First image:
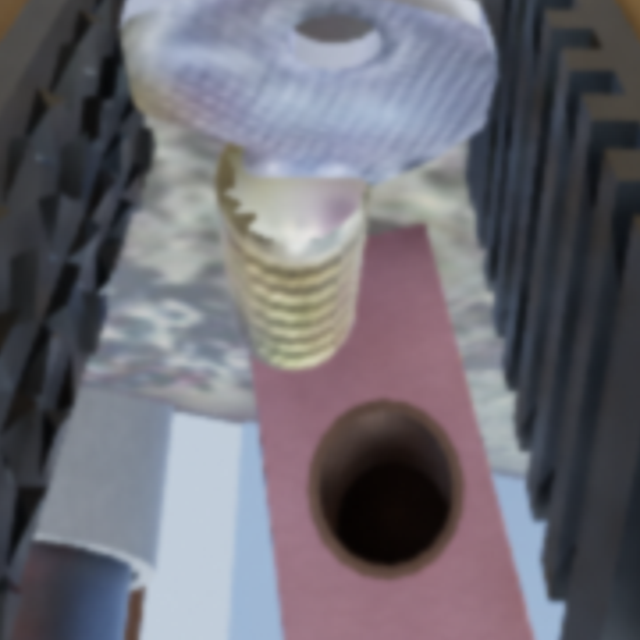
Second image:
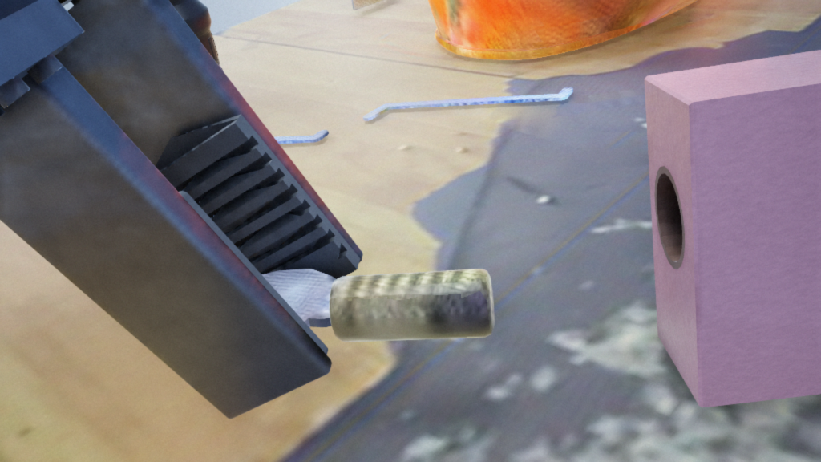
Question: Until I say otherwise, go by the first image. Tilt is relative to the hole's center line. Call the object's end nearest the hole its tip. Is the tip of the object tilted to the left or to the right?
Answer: The tip is tilted to the left.
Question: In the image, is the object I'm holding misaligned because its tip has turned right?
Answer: No
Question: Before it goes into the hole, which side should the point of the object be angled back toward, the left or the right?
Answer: It should be angled back toward the right.
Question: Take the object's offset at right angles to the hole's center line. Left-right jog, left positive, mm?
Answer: -7 mm
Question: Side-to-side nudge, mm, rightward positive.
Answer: 7 mm
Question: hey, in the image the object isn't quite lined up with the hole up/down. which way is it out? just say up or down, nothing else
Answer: up
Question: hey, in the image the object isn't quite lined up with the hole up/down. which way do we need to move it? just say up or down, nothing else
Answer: down
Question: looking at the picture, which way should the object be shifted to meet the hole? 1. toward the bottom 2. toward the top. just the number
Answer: 1
